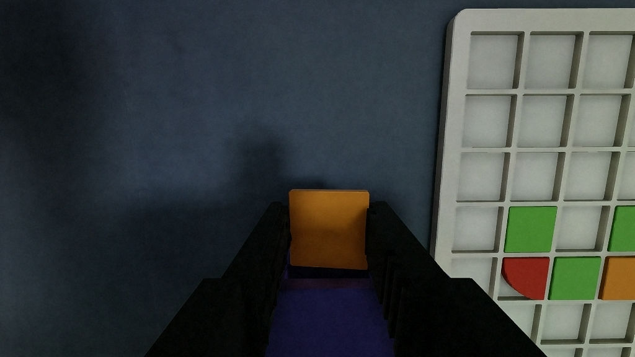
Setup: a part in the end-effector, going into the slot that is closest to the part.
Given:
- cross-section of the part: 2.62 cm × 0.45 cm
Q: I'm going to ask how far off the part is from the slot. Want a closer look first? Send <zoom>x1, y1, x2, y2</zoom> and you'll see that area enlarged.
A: <zoom>260, 150, 440, 330</zoom>
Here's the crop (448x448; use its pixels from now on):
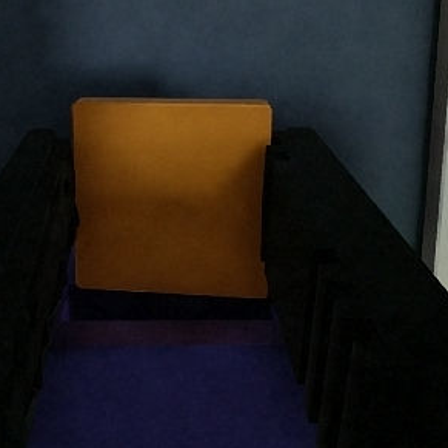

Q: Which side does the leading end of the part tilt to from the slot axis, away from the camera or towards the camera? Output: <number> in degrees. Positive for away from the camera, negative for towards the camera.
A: -1

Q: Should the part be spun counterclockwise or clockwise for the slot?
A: Counterclockwise

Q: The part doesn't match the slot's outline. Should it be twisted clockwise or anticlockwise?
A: anticlockwise

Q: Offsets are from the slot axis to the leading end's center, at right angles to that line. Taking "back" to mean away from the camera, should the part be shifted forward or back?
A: back

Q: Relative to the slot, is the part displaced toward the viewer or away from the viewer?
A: Toward the viewer
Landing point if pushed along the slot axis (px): (170, 308)
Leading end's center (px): (170, 286)
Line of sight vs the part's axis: 61°

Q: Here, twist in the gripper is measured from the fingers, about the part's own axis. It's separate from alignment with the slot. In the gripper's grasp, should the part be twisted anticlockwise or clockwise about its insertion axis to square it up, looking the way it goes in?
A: Anticlockwise

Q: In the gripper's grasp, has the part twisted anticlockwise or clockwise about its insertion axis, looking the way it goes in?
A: Clockwise
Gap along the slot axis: 0.33 cm
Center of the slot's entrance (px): (172, 300)
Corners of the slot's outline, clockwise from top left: (69, 284), (272, 283), (289, 320), (59, 320)
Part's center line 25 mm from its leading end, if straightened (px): (171, 110)
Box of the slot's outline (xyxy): [59, 283, 289, 320]
